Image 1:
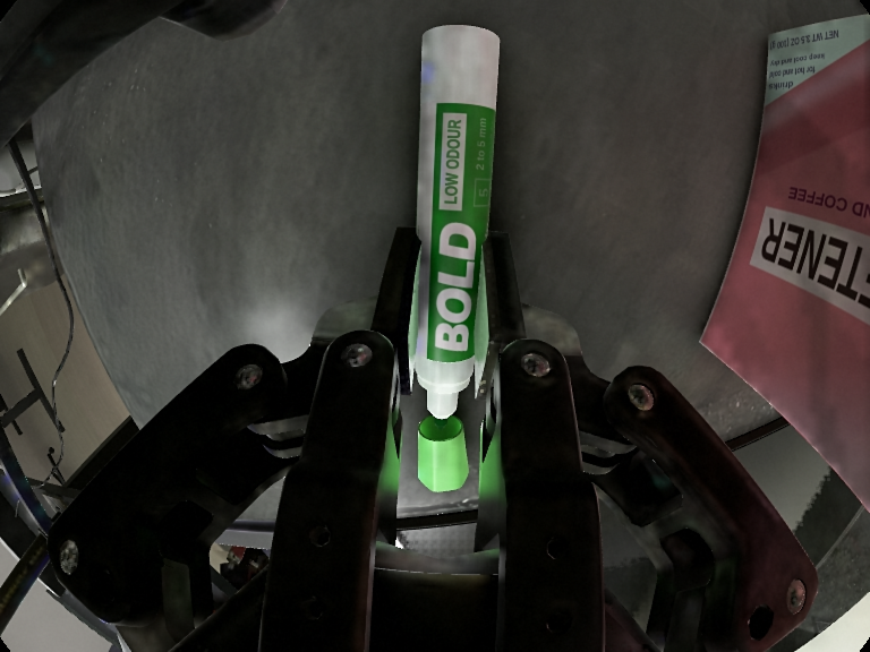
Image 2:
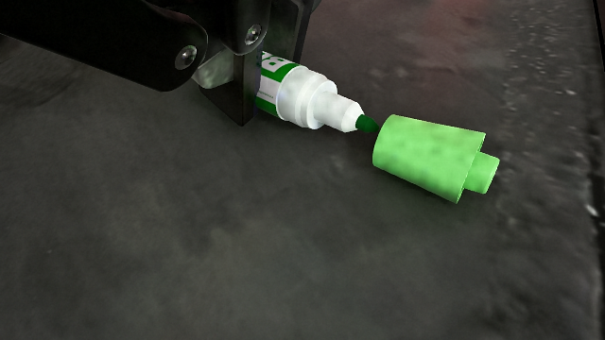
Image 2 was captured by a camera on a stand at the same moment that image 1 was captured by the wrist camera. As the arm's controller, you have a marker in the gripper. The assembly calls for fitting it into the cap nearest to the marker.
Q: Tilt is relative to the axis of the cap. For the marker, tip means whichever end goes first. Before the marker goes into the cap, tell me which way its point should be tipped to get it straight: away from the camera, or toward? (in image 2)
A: Away
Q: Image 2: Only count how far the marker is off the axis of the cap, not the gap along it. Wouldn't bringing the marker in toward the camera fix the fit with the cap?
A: No
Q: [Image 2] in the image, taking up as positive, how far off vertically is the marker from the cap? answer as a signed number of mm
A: +2.4 mm
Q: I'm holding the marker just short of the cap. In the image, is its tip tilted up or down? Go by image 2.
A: Down
